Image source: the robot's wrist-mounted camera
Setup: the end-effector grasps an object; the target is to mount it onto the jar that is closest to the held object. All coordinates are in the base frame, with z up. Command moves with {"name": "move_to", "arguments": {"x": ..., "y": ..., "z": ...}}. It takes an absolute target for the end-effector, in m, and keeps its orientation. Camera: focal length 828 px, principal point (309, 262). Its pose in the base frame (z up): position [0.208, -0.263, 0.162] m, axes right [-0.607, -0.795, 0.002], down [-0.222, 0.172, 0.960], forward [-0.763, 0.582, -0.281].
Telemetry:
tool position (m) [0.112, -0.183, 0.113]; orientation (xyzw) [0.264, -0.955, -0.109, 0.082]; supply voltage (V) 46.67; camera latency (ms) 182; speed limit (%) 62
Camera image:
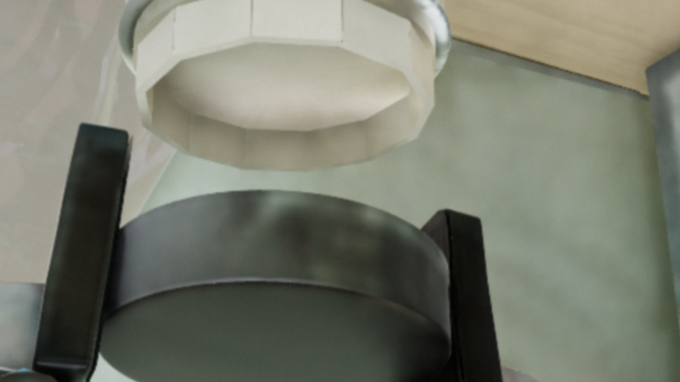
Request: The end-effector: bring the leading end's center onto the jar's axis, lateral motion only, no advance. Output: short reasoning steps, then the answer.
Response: Now at [0.112, -0.183, 0.113]
Move by [0.004, -0.004, 0.000]
x: 0.112 + 0.004 = 0.116
y: -0.183 - 0.004 = -0.187
z: 0.113 + 0.000 = 0.113
=> {"name": "move_to", "arguments": {"x": 0.116, "y": -0.187, "z": 0.113}}

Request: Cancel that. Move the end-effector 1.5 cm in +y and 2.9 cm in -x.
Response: {"name": "move_to", "arguments": {"x": 0.083, "y": -0.168, "z": 0.113}}
